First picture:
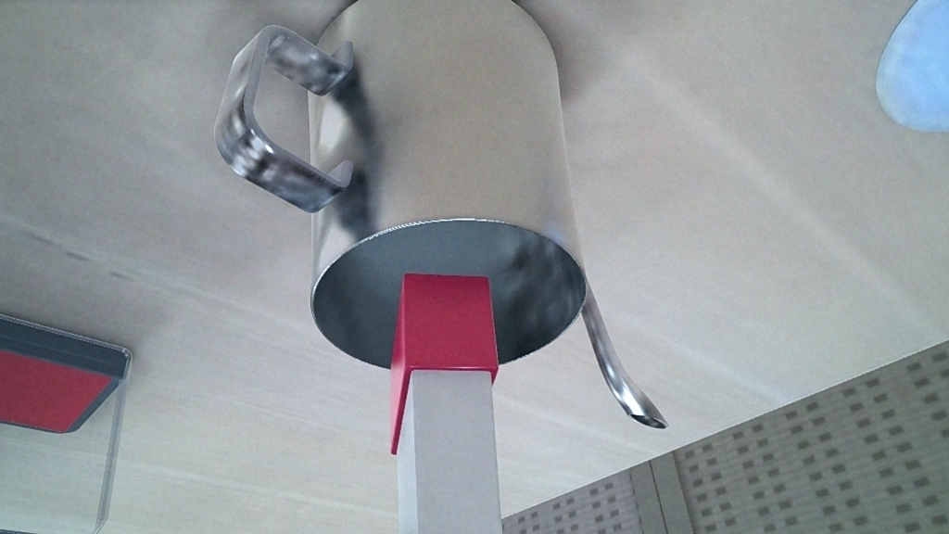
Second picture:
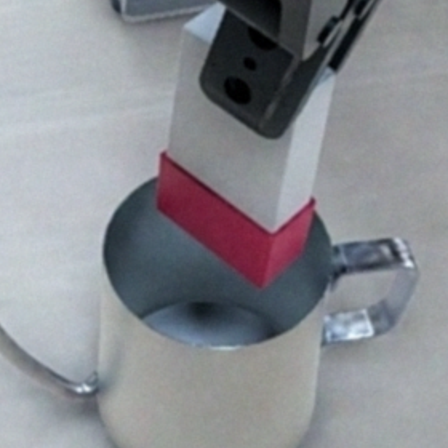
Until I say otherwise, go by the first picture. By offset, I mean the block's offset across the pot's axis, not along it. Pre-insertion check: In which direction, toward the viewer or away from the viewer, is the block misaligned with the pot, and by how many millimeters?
Toward the viewer, 0.7 mm

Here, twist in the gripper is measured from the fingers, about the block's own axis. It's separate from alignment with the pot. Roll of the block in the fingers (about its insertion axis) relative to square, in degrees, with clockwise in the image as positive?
9.1°

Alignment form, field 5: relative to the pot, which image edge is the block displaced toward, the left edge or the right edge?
Left edge

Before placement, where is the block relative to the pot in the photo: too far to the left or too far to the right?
It's too far to the left.

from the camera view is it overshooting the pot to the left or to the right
to the left

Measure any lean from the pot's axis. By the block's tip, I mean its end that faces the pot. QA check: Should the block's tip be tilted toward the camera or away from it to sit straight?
The tip should be tilted 2.3° toward the camera.

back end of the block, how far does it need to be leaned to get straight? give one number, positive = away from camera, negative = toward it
+2.3°

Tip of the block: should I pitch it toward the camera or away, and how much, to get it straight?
Toward, 2.3°
